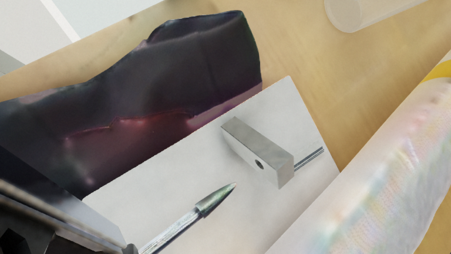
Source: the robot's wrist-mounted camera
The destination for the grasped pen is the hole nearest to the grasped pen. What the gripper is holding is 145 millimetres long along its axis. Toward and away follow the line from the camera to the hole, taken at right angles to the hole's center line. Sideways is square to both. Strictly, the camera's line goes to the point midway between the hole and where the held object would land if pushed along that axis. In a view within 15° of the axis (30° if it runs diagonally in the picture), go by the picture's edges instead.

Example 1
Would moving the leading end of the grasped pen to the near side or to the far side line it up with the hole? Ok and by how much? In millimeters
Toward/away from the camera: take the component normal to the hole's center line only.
4 mm to the near side
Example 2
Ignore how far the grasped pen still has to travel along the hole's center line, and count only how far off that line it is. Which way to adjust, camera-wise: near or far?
Near.
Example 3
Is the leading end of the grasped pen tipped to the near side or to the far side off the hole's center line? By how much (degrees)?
8° to the far side
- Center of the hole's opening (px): (259, 164)
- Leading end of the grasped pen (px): (236, 183)
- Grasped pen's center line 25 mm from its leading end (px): (205, 207)
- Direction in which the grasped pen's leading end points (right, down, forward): [0.77, -0.48, 0.42]
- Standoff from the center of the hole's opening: 19 mm
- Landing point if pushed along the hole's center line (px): (257, 165)
